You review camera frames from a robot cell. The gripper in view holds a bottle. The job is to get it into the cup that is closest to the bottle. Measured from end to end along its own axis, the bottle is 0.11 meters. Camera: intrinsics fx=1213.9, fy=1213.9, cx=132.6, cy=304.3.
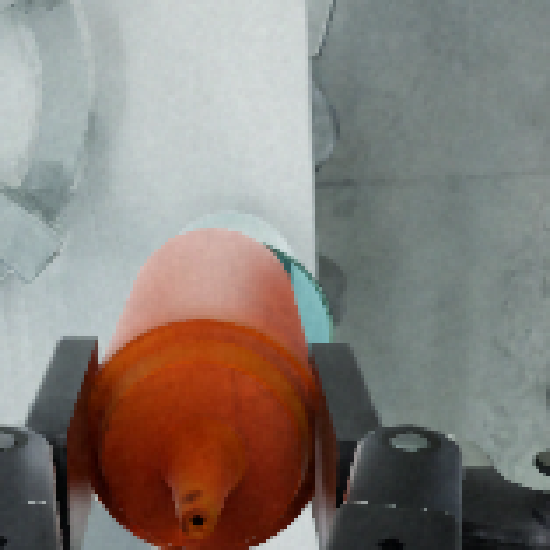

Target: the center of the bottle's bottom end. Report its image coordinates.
(212, 308)
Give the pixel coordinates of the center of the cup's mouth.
(231, 339)
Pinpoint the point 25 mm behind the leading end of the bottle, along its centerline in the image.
(210, 337)
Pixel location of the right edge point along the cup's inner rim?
(329, 341)
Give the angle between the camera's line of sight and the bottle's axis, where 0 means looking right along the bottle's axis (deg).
13
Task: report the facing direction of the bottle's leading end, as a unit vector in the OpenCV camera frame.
[0.08, -0.22, 0.97]
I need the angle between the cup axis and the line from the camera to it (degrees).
15
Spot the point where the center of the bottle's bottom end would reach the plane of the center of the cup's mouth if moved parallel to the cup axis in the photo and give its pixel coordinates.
(212, 281)
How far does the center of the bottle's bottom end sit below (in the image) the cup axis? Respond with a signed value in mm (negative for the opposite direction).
-13.8
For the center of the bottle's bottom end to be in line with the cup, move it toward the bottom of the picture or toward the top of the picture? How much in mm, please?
13.8 mm down
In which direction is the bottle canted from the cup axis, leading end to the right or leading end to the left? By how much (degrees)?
1 deg right
